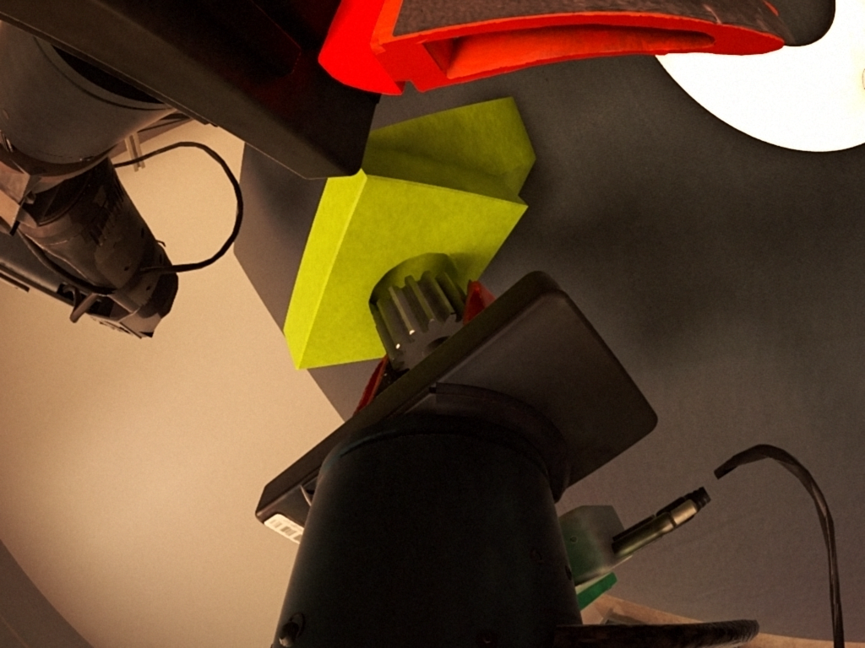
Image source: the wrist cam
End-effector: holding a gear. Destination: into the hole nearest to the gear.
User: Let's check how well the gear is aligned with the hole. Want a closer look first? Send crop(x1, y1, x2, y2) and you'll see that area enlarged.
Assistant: crop(300, 190, 490, 380)
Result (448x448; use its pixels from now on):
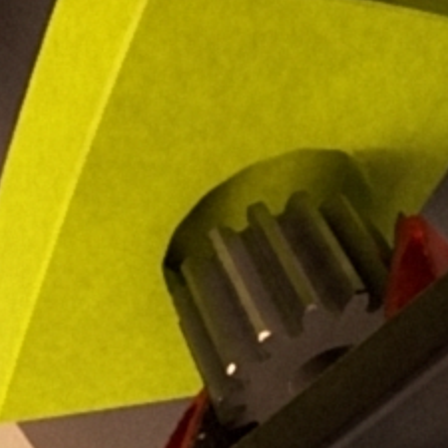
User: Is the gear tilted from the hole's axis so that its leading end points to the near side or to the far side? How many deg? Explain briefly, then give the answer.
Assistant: Leading end at (276, 273)
20 mm back along its center line: (317, 350)
If it were straight, that would be at (323, 353)
The difference has a component of 5.1 px to the near side
At about 2.41 px/mm, that's 5.1 / 2.41 = 2.1 mm
Its rear end leans asin(2.1 / 20) = 6° that way, so its leading end points to the far side
So: far side, 6°
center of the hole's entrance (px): (271, 236)
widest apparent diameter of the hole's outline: 232 px
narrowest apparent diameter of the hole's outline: 131 px
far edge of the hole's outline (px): (300, 287)
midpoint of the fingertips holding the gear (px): (312, 318)
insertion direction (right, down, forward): [-0.45, -0.76, 0.47]
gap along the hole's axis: 8.4 mm
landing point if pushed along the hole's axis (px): (257, 242)
